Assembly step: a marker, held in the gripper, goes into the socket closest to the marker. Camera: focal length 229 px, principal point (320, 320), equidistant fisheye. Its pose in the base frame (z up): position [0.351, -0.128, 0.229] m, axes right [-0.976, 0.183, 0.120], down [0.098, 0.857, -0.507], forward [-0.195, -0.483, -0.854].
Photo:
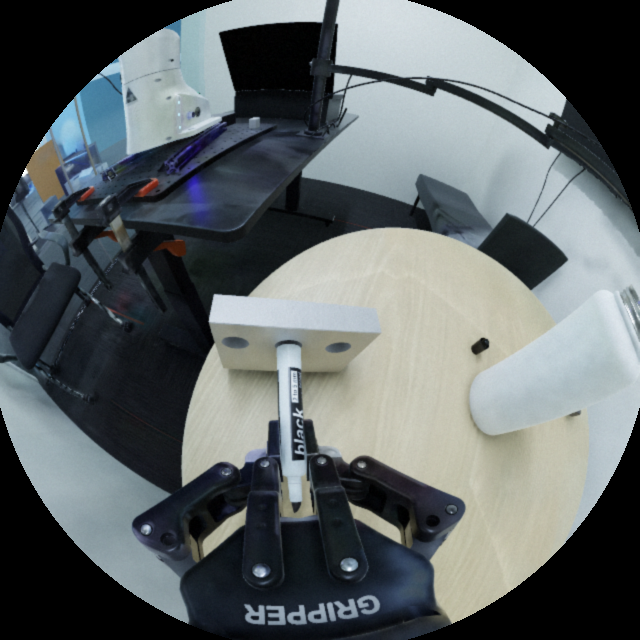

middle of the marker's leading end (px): (288, 348)
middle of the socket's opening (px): (288, 345)
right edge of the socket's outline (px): (302, 345)
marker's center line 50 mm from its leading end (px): (290, 414)
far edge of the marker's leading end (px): (288, 353)
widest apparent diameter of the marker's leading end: 24 px
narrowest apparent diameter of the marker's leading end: 10 px
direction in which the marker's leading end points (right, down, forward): [-0.07, -0.86, 0.51]
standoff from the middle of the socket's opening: 1.0 mm
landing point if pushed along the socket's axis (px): (288, 347)
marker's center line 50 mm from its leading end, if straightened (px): (291, 414)

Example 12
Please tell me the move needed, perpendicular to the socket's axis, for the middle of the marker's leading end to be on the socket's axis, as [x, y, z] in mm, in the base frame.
[0.2, 0.0, 3.0]

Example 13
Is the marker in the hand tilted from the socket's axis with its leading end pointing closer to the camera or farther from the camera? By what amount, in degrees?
farther, 0.6°

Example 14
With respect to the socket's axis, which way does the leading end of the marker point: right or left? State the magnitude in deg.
right, 0.7°

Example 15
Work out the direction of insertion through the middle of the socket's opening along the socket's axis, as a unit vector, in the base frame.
[-0.10, -0.99, 0.00]

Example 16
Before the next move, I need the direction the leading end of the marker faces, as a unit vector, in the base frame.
[-0.11, -0.99, -0.01]

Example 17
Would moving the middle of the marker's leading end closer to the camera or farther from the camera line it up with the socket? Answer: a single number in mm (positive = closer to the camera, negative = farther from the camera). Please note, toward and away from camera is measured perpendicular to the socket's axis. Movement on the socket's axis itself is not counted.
+3.0

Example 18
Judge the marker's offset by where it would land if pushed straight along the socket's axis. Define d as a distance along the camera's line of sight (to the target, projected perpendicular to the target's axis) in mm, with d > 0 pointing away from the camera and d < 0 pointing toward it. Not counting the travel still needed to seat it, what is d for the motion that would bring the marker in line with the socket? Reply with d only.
-3.0
